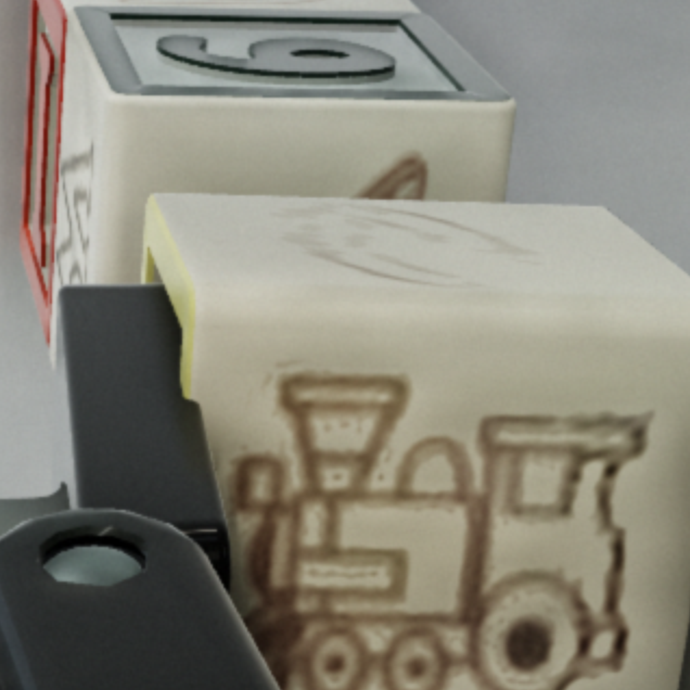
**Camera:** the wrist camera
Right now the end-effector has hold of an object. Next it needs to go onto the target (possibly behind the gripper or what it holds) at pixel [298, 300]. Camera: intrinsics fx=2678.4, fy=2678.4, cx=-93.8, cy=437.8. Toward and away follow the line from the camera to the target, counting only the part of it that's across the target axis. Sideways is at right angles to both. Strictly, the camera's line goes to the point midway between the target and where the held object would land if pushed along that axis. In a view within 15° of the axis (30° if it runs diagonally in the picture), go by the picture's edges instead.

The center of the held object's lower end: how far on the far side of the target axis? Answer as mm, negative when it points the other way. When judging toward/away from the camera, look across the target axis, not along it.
0.3
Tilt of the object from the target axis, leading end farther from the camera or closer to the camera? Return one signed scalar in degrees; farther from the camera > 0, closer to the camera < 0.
6
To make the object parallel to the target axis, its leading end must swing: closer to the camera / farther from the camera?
closer
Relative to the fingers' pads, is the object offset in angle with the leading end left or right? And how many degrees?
0 degrees
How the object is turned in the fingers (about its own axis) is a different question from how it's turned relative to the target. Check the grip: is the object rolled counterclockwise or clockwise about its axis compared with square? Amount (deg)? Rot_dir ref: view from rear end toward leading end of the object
clockwise, 2 degrees
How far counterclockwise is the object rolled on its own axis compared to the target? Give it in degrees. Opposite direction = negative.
0
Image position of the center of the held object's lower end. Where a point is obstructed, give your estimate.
[357, 402]
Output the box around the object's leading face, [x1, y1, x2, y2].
[122, 188, 603, 608]
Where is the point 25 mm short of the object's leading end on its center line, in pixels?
[428, 520]
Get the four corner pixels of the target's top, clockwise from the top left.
[109, 92], [523, 101], [475, 494], [84, 489]
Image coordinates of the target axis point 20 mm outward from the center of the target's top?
[353, 398]
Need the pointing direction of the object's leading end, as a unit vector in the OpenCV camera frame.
[0.00, -0.28, 0.96]
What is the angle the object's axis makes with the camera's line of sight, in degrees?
18 degrees
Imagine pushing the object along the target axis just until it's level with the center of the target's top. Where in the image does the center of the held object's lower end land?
[301, 303]
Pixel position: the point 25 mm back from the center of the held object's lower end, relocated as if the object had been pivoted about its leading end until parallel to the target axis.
[445, 558]
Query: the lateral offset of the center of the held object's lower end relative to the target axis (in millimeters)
0.3 mm
